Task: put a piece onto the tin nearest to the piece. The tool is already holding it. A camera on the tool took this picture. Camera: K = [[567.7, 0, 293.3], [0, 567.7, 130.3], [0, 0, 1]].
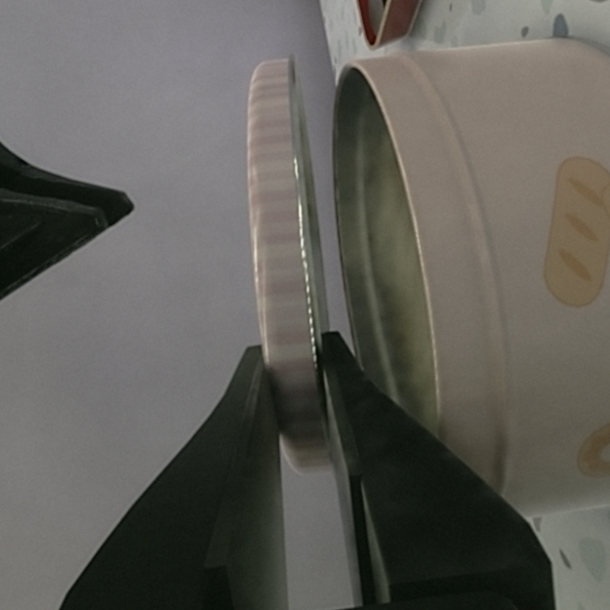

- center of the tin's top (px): (367, 272)
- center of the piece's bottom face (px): (318, 249)
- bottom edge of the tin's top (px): (401, 512)
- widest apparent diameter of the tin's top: 474 px
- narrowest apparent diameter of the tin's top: 82 px
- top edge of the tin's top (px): (339, 71)
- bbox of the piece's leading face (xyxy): [295, 51, 341, 480]
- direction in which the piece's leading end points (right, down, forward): [0.99, -0.11, -0.05]
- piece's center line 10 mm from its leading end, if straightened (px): (290, 252)

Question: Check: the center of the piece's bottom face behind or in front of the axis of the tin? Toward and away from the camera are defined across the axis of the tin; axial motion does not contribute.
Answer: behind

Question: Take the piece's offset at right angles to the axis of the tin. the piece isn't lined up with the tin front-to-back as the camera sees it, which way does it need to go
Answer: forward, toward the camera

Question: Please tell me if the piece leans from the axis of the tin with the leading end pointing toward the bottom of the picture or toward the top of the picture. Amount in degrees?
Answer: 1° down

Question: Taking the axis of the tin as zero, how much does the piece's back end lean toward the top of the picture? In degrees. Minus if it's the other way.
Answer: 1

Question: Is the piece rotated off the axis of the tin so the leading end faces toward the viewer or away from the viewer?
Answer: toward

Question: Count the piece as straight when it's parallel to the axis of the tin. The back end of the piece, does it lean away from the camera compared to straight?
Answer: Yes
